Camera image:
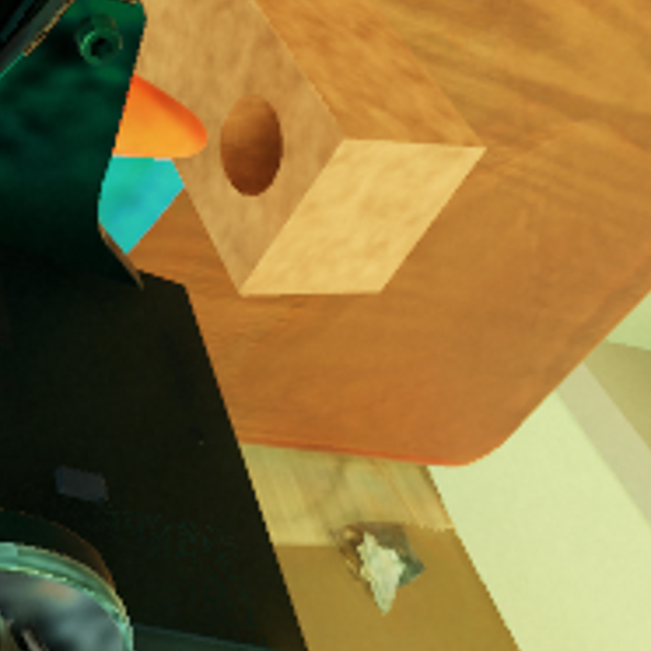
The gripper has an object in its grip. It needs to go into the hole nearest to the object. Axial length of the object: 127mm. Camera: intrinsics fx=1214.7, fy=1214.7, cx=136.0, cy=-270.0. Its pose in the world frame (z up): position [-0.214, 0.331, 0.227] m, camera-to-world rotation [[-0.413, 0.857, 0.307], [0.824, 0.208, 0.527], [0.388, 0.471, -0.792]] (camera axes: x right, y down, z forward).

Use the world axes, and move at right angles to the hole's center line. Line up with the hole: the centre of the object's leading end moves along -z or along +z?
+z

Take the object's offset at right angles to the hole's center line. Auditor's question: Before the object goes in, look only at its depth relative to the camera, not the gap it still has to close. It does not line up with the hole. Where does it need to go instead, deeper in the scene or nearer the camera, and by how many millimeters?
Nearer the camera, 2.5 mm

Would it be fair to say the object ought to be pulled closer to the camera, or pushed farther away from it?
pulled

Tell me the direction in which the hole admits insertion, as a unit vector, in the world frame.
[0.02, 1.00, 0.00]

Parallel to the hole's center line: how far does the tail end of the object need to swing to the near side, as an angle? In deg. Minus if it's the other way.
-3.2

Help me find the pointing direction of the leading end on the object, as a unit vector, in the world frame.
[0.21, 0.97, 0.09]

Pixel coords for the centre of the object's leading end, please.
(202, 140)

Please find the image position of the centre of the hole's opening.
(250, 144)

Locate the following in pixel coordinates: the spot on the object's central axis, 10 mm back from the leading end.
(164, 127)

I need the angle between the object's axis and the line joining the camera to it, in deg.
49.4

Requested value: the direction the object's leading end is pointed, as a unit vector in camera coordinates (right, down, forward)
[0.75, 0.42, 0.50]

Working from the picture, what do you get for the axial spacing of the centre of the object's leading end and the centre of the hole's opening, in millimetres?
9.9

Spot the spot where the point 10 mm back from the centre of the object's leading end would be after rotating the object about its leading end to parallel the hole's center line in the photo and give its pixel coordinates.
(161, 138)

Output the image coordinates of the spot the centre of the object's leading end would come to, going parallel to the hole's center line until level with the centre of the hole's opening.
(242, 143)

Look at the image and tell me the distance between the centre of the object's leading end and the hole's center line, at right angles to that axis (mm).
2.5
